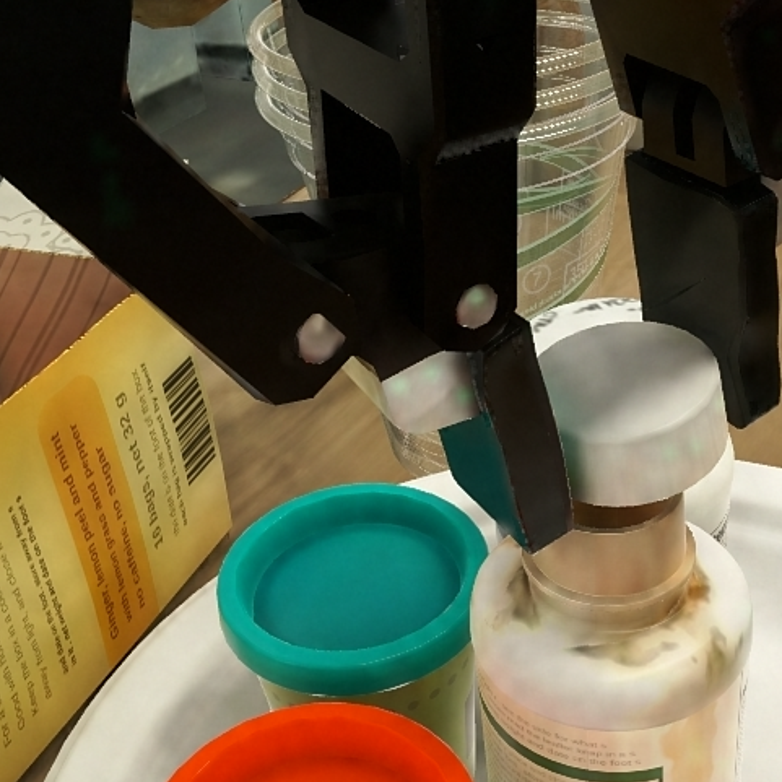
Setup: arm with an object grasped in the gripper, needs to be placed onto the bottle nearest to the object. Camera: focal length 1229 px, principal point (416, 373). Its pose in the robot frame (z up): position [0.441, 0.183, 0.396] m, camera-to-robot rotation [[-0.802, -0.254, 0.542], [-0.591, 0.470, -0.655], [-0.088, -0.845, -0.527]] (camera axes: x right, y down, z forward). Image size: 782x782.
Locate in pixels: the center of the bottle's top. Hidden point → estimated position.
(606, 484)

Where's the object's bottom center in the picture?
(627, 440)

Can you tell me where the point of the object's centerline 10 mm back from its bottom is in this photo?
(618, 383)

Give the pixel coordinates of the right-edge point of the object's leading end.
(728, 432)

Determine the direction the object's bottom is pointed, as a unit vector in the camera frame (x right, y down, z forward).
[0.22, 0.79, 0.57]

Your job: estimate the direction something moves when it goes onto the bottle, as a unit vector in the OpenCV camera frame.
[0.09, 0.85, 0.53]

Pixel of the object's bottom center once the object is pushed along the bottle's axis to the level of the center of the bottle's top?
(627, 485)

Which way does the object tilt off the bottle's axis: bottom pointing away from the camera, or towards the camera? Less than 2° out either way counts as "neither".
away

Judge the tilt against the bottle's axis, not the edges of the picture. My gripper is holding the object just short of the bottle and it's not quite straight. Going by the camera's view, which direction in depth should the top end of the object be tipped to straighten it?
Away from the camera

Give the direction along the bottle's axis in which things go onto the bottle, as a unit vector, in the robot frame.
[0.00, 0.00, -1.00]

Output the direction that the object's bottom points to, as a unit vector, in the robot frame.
[-0.07, -0.13, -0.99]

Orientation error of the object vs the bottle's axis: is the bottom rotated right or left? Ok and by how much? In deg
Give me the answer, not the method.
7° right

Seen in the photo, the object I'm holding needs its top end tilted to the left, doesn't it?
No

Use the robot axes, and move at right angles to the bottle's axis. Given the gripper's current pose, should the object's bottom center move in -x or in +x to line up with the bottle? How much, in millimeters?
2.6 mm +x

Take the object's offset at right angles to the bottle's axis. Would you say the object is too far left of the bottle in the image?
No

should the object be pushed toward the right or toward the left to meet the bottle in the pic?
toward the left
